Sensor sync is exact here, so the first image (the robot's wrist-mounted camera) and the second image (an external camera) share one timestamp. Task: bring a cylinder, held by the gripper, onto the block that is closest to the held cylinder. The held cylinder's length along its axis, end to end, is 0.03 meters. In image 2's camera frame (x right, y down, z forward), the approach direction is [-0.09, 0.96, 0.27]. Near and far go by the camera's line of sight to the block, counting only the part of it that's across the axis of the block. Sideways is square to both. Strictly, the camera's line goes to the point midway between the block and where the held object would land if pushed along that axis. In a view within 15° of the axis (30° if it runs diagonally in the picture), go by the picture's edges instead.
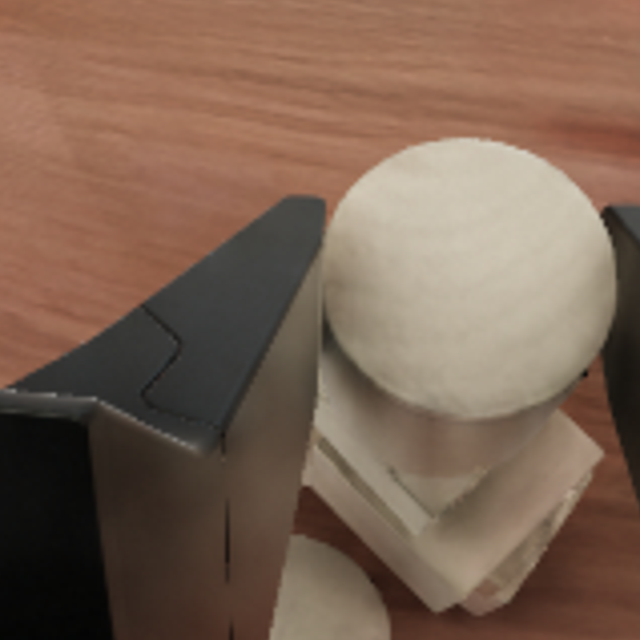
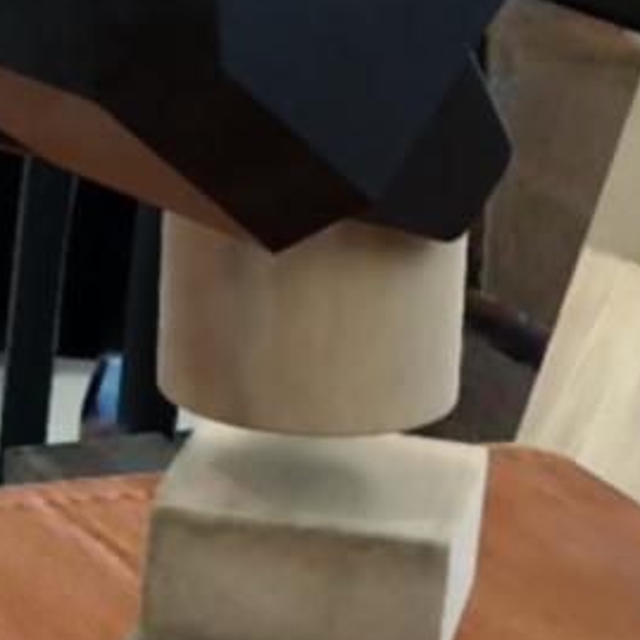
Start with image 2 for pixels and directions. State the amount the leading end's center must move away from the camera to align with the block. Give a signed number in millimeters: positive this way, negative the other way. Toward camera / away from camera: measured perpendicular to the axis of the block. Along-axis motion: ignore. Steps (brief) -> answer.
Image 2: leading end at (306, 391), block at (323, 470)
Image 1: leading end at (440, 361), block at (436, 362)
Let g be the gap along the axis, d the offset away from image 2's camera, and s the offset to the right in image 2
s ≈ -2.4 mm
In image 2 it looks 7.4 mm out along the axis: 0.94 g + 0.33 d = 7.4
In image 1 it looks 0.4 mm across the axis (right is positive): -0.96 d + 0.27 s = 0.4
Solving: g = 8.3 mm, d = -1.1 mm
=> 1.1
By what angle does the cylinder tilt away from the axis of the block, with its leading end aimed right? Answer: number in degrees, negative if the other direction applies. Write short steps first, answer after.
Leading end at (306, 391)
10 mm back along its center line: (312, 292)
If it were straight, that would be at (316, 293)
The difference has a component of 3.9 px left
At about 10.46 px/mm, that's 3.9 / 10.46 = 0.4 mm
Its rear end leans asin(0.4 / 10) = 2° that way, so its leading end points right
=> 2
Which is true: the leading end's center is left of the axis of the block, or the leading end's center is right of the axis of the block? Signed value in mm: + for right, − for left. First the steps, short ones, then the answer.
Leading end at (306, 391), block at (323, 470)
Gap along the axis ≈ 8.2 mm
Pushed straight on, it lands at (298, 471)
Its miss has a component of 24.8 px left
Scale that way ≈ 10.31 px/mm
Offset = 24.8 / 10.31 = 2.4 mm
=> -2.4
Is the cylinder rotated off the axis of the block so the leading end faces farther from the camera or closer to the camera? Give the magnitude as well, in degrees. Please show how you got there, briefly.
Leading end at (306, 391)
10 mm back along its center line: (312, 292)
If it were straight, that would be at (316, 293)
The difference has a component of 0.6 px farther from the camera
At about 3.03 px/mm, that's 0.6 / 3.03 = 0.2 mm
Its rear end leans asin(0.2 / 10) = 1° that way, so its leading end points closer to the camera
=> Closer, 1°
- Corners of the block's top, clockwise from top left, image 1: (275, 350), (439, 217), (593, 370), (433, 521)
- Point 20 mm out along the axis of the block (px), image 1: (461, 307)
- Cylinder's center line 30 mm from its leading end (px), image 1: (473, 269)
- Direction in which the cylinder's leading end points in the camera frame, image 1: [-0.03, 0.55, 0.83]
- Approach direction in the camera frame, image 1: [-0.07, 0.57, 0.82]
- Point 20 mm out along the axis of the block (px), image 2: (343, 274)
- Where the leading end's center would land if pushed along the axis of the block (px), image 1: (431, 381)
